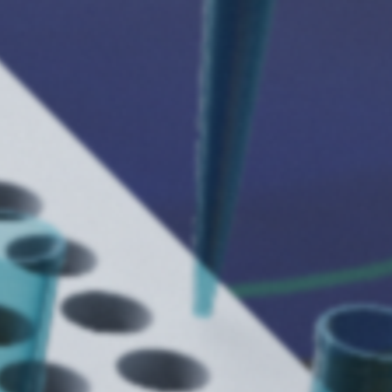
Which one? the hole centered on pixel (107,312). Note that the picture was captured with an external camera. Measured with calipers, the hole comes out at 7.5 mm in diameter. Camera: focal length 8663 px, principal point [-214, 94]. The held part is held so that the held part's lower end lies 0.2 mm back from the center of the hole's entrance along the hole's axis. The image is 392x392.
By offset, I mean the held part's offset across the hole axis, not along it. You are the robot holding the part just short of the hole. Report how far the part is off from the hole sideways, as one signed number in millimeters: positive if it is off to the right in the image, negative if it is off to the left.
+8 mm

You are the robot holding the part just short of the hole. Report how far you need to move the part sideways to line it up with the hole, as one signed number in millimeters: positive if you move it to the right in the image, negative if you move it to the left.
-8 mm

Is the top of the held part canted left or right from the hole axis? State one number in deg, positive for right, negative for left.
-1

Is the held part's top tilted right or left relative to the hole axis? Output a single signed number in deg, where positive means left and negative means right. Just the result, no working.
1

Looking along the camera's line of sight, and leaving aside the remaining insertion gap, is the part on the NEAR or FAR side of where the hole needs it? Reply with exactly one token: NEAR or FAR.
FAR

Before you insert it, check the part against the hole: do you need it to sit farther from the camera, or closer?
Closer

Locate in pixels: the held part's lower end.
[202, 315]

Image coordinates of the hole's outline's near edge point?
[104, 332]

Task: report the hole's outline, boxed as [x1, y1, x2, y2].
[60, 291, 154, 333]

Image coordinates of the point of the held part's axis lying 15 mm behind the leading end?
[222, 144]

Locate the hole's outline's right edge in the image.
[154, 318]

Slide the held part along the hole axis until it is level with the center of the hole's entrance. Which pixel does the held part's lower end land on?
[201, 317]
